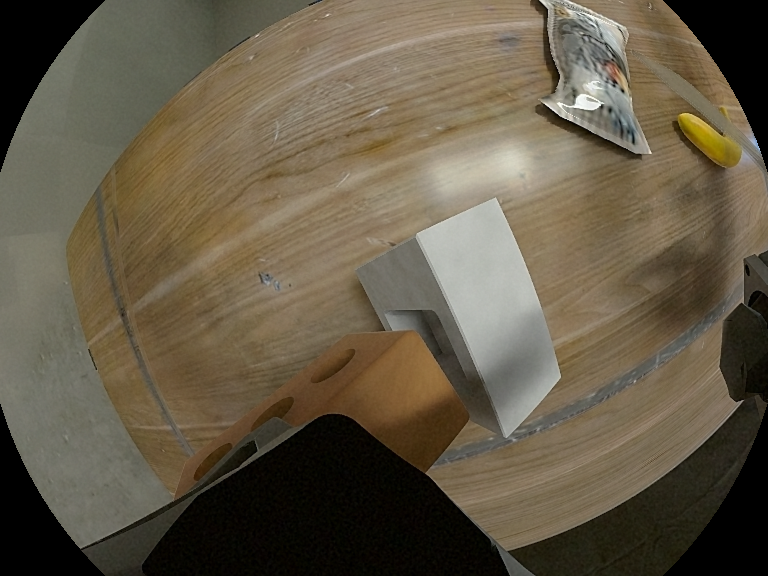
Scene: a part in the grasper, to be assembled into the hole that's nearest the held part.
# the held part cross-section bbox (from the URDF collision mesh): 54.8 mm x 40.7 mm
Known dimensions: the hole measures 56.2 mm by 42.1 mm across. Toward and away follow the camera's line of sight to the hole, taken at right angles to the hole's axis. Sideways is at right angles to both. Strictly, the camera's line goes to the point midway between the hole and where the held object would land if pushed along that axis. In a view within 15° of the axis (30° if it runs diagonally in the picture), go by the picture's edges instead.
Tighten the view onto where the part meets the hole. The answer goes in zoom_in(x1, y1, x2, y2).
zoom_in(290, 150, 590, 450)
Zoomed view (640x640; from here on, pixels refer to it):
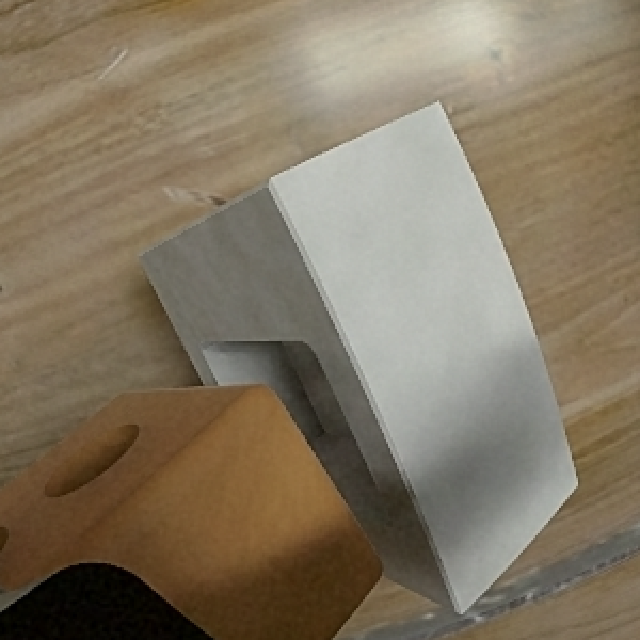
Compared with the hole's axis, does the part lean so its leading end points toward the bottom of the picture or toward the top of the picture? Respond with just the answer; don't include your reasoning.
Up
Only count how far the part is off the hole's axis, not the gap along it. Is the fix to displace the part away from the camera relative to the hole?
Yes
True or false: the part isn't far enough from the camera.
True
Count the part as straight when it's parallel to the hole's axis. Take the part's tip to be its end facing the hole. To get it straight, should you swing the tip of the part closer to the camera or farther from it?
closer
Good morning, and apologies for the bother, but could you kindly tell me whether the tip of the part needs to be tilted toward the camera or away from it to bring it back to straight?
Toward
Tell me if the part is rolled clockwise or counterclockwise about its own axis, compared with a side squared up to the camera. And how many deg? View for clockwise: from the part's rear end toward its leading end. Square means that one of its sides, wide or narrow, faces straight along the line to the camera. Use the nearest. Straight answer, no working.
Clockwise, 27°
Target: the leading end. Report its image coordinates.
[243, 467]
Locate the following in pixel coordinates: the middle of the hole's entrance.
[283, 424]
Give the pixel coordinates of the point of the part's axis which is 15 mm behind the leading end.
[188, 520]
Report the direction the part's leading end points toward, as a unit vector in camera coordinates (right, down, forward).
[0.68, -0.53, 0.50]
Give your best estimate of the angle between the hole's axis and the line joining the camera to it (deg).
70°
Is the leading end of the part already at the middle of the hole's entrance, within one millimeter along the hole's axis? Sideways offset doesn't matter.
No
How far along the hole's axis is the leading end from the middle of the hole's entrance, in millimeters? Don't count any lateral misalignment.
17 mm
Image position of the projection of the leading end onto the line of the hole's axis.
[221, 465]
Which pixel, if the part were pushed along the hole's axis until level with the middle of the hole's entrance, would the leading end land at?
[311, 420]
